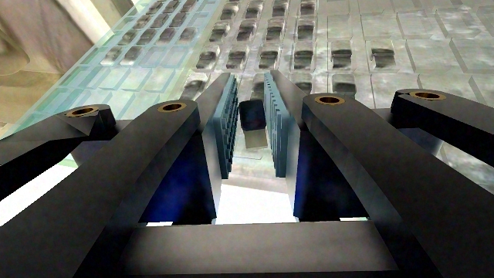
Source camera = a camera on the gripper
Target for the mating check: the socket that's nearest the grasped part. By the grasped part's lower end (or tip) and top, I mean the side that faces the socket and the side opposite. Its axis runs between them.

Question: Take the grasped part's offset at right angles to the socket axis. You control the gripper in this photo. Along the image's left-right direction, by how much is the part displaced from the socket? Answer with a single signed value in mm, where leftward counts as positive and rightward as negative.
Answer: -2.5 mm

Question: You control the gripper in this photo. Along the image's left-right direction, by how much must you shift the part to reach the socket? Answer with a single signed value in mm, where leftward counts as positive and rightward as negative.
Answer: +2.5 mm

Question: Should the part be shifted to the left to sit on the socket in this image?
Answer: Yes

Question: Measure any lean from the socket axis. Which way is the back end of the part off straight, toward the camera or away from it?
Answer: Toward the camera, by 15°.

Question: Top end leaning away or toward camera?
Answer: toward

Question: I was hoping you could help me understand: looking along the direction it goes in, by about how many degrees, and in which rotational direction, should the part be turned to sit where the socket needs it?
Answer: 17° clockwise

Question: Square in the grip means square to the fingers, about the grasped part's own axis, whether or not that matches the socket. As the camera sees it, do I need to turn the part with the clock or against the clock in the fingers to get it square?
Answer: with
